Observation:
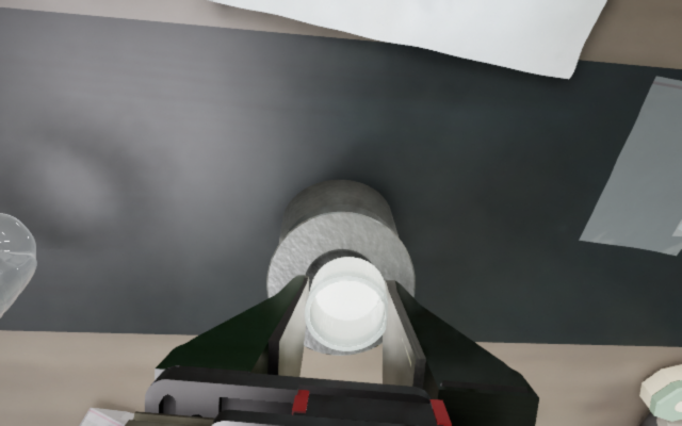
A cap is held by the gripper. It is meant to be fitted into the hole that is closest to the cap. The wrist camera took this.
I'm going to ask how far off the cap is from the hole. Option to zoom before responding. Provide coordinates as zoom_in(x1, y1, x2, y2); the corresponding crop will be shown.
zoom_in(260, 190, 450, 380)
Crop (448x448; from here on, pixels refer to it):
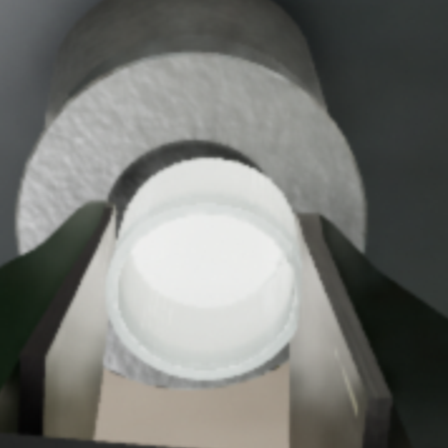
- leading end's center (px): (208, 234)
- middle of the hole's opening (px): (191, 226)
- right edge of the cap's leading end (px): (296, 231)
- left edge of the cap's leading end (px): (121, 237)
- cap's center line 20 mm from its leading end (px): (206, 290)
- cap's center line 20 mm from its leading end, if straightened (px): (211, 273)
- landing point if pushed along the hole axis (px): (207, 228)
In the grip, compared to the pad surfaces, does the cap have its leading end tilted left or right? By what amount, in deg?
0°
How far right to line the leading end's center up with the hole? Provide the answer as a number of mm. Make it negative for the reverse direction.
-3.0
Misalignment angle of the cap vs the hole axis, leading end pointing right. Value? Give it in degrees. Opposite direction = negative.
3
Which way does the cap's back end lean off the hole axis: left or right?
left
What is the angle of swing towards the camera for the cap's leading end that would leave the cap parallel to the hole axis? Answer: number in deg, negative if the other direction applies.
-8
